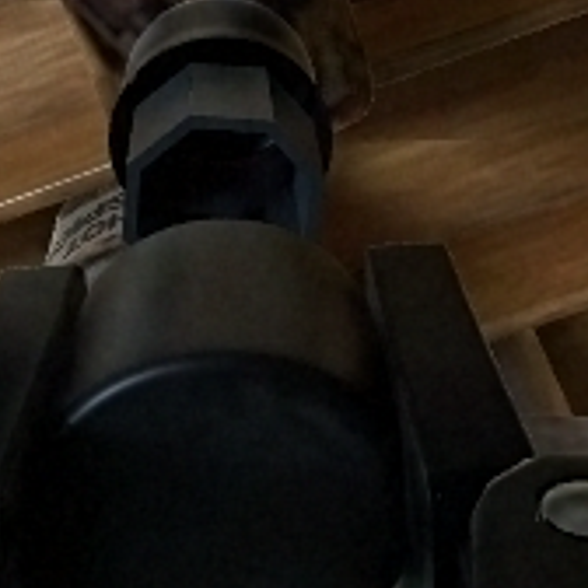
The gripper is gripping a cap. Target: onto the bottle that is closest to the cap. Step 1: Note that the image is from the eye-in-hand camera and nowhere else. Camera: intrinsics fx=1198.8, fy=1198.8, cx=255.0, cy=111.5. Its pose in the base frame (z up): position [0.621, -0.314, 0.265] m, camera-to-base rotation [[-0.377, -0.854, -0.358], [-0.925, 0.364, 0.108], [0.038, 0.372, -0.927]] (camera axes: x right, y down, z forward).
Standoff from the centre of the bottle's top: 24 mm
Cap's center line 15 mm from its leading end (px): (225, 471)
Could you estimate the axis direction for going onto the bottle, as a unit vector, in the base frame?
[0.00, 0.00, -1.00]
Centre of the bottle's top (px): (223, 209)
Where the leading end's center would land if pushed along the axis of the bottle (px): (222, 223)
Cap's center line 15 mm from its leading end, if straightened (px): (229, 471)
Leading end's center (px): (226, 355)
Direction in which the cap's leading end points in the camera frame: [-0.02, -0.37, 0.93]
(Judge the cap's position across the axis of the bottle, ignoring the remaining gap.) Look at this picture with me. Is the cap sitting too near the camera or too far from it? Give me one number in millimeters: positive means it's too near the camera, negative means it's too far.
-2 mm
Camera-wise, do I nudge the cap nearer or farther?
nearer
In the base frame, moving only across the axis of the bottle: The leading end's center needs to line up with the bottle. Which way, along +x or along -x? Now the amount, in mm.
1 mm +x
